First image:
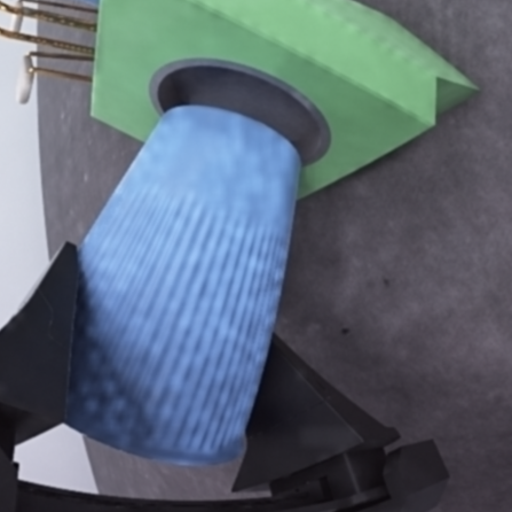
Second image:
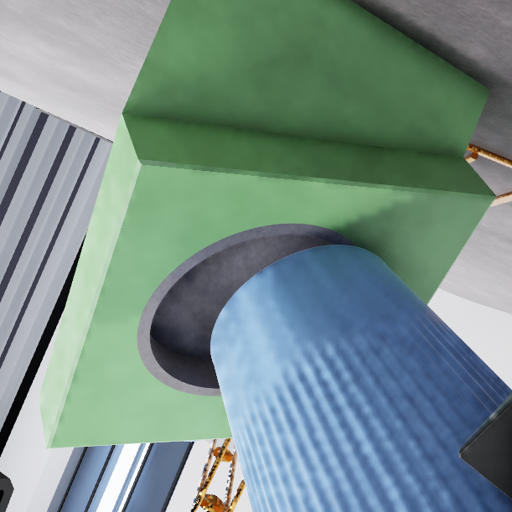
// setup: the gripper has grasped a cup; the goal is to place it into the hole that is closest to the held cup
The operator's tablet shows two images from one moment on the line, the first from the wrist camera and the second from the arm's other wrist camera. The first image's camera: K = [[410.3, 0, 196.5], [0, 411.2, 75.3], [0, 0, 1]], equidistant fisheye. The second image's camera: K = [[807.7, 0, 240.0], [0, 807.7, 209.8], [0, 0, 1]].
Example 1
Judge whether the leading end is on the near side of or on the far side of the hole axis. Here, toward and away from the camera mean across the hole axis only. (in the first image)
far side

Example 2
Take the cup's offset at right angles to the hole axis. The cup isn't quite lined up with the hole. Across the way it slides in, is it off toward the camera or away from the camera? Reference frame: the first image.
away

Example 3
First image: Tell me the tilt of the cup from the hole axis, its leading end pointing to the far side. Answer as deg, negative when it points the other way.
-3
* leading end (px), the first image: (230, 143)
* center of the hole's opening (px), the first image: (236, 122)
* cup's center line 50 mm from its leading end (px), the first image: (184, 264)
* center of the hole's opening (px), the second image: (257, 317)
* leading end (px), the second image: (301, 316)
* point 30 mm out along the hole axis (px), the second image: (293, 400)
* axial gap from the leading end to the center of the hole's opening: 3 mm
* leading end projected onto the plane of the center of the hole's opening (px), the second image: (298, 310)
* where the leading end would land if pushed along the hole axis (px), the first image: (232, 138)

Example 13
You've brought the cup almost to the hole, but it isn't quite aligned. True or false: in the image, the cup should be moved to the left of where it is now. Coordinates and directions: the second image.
True

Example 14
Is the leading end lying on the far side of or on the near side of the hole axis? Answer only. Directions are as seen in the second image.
far side

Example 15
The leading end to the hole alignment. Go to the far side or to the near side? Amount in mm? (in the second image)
near side, 5 mm

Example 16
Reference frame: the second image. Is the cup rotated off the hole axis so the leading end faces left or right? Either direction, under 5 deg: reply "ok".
ok

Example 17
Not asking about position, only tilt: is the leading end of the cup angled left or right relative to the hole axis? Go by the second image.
left
